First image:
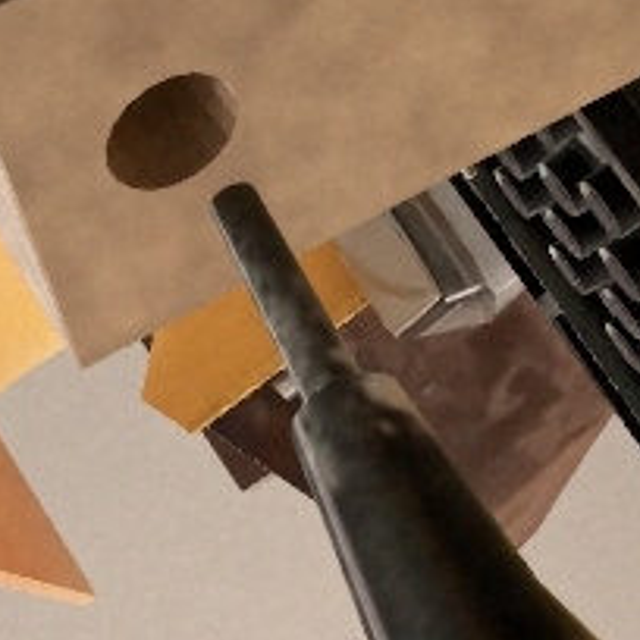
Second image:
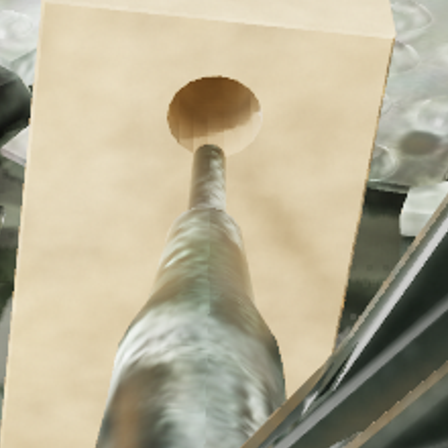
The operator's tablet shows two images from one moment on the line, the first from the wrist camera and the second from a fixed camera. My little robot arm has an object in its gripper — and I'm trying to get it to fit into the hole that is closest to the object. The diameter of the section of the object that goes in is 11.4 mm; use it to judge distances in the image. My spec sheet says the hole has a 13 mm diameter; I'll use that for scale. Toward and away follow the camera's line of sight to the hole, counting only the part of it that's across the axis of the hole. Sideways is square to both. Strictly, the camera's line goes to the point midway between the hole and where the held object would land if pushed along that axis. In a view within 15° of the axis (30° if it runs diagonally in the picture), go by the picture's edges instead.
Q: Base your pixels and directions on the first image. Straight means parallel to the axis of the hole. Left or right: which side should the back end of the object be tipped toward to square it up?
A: Right
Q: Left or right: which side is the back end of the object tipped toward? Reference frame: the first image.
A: Left
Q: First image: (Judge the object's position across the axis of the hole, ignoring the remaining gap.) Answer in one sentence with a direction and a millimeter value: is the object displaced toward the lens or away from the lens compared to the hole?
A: It is displaced 0.9 mm away from the lens.
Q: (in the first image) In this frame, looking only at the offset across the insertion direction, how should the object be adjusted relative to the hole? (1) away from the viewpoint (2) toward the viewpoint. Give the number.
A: 2
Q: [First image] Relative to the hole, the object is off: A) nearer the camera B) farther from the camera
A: B
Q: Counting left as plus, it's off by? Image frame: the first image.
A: -0.7 mm
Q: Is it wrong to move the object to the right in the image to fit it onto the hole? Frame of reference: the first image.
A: Yes
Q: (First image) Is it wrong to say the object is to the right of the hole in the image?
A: No
